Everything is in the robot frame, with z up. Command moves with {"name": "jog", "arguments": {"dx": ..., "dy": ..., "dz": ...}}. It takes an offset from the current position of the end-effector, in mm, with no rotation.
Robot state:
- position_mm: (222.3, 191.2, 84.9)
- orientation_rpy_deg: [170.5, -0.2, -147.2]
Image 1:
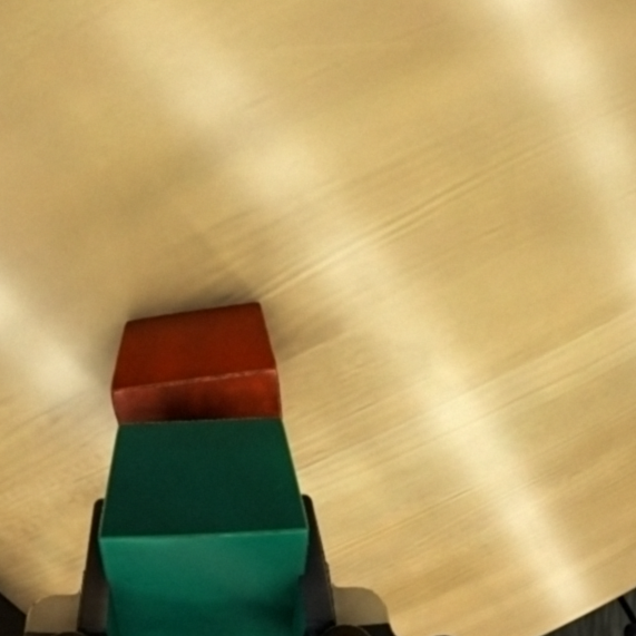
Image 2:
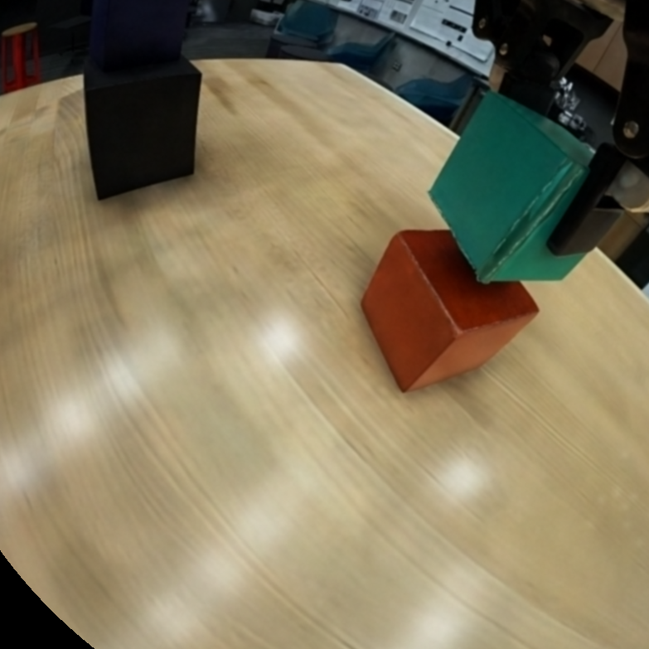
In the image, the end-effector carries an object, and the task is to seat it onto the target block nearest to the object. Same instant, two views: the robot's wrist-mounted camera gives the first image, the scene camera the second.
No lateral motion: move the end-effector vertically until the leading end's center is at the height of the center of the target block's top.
{"name": "jog", "arguments": {"dx": 0.0, "dy": 0.0, "dz": -18.0}}
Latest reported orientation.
[170.5, -0.2, -147.2]
